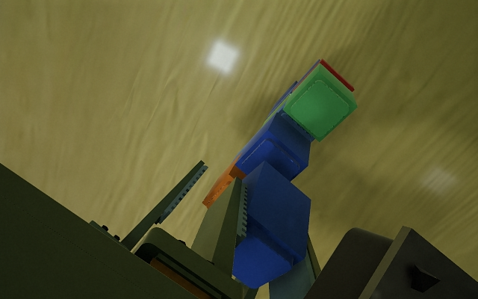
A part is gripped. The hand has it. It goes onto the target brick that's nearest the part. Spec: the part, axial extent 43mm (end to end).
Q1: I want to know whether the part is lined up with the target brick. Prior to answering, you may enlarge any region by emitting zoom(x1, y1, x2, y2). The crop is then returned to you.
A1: zoom(190, 90, 370, 270)
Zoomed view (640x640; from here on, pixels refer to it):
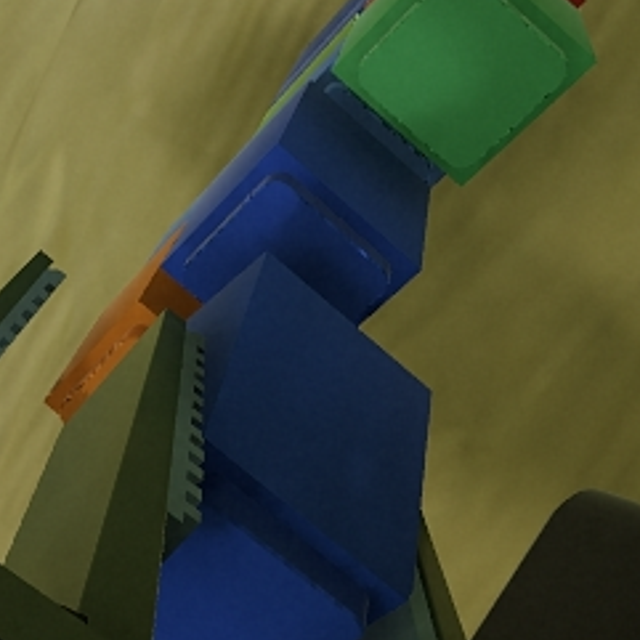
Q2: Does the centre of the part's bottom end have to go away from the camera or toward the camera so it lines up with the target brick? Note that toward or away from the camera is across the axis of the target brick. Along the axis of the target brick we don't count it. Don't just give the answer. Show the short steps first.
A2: Leading end at (277, 378), target brick at (282, 280)
Gap along the axis ≈ 23.8 mm
Pushed straight on, it lands at (300, 305)
Its miss has a component of 17.9 px away from the camera
Scale that way ≈ 5.29 px/mm
Offset = 17.9 / 5.29 = 3.4 mm
So: toward
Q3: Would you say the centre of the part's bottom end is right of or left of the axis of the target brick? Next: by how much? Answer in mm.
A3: right, 4.2 mm
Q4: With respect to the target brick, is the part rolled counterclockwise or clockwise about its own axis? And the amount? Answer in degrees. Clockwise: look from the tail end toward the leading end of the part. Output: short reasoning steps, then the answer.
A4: Across its leading end, its midline runs from (196, 311) to (355, 443)
Matched to the target brick, that would run from (194, 313) to (357, 441)
So it's rolled about 2° clockwise
So: clockwise, 2°
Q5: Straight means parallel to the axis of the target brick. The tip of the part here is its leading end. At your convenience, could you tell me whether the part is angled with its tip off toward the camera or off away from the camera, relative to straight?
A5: Toward
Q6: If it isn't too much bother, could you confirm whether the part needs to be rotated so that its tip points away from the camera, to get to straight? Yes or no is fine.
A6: Yes
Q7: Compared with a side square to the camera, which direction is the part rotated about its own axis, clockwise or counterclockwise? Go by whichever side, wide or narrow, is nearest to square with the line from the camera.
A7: clockwise
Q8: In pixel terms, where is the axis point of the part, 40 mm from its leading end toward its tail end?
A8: (218, 589)
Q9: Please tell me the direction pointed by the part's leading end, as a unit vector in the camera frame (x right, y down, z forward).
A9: [0.25, -0.51, 0.83]
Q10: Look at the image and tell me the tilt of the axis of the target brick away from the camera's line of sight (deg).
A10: 27°
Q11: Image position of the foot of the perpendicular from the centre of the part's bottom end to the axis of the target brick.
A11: (256, 350)
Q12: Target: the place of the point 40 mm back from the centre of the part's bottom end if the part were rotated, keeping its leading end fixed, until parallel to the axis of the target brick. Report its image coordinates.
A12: (220, 553)
